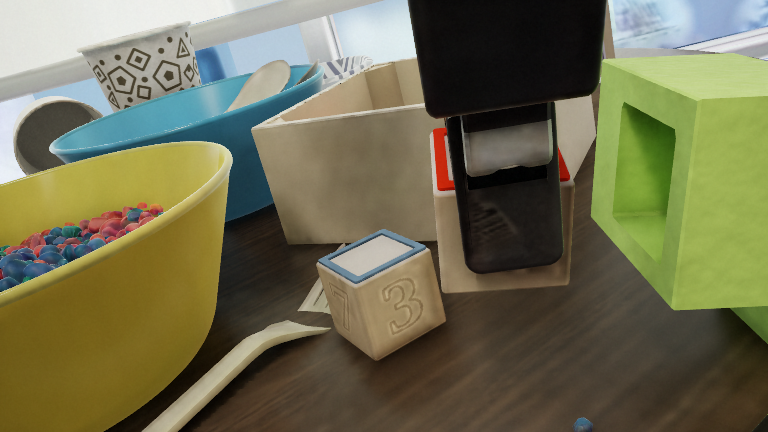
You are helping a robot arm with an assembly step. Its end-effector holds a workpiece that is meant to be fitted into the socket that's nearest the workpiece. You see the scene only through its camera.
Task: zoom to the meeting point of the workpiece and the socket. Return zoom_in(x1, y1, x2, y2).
zoom_in(400, 10, 740, 350)
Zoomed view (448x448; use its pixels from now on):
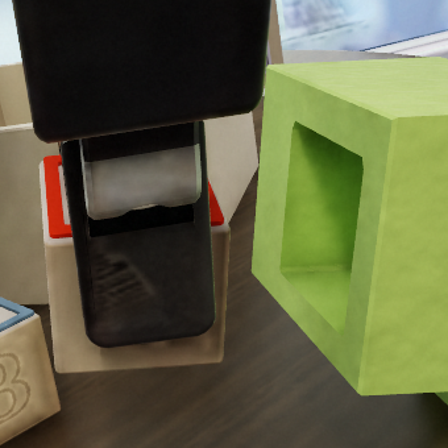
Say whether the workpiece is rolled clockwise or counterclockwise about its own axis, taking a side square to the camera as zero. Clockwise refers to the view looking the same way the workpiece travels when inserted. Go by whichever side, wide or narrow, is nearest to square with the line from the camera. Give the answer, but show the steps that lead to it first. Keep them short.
Across its leading end, its midline runs from (207, 315) to (213, 177)
Square to the camera, that would run from (217, 332) to (204, 168)
So it's rolled about 34° clockwise
=> clockwise
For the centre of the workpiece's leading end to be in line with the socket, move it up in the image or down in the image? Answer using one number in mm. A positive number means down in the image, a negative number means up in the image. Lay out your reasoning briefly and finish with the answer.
Leading end at (210, 250), socket at (316, 222)
Gap along the axis ≈ 18.7 mm
Pushed straight in, it lands at (311, 245)
Its miss has a component of 22.7 px down in the image
Scale that way ≈ 5.48 px/mm
Offset = 22.7 / 5.48 = 4.1 mm
=> -4.1
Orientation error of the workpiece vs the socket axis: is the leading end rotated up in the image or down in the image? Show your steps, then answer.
Leading end at (210, 250)
30 mm back along its center line: (47, 263)
If it were straight, that would be at (48, 258)
The difference has a component of 5.5 px down in the image
At about 5.39 px/mm, that's 5.5 / 5.39 = 1.0 mm
Its rear end leans asin(1.0 / 30) = 2° that way, so its leading end points up in the image
=> up
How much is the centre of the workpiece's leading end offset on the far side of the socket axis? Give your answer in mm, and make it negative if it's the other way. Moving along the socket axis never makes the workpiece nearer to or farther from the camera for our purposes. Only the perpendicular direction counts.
2.6
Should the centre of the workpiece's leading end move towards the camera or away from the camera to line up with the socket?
towards
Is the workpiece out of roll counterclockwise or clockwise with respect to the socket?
clockwise
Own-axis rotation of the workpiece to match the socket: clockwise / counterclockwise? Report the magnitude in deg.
13° counterclockwise
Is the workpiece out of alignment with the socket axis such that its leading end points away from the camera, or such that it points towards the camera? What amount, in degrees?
5° towards
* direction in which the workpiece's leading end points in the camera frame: [0.99, -0.08, -0.09]
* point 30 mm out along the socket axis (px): (151, 230)
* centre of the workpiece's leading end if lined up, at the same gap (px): (213, 227)
